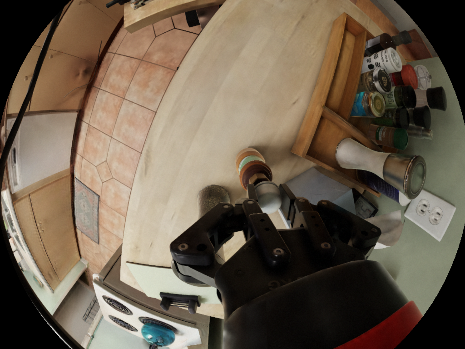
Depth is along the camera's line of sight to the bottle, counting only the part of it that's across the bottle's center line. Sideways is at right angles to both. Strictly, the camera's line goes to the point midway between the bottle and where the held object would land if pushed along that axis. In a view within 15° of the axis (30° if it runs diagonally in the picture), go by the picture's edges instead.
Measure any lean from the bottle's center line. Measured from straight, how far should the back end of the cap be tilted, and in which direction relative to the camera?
10°, toward the camera
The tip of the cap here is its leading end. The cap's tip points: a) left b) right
b
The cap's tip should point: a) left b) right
a
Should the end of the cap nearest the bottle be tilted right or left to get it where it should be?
left
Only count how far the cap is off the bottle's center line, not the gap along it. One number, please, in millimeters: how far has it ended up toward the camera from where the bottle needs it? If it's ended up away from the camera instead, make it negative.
-4 mm
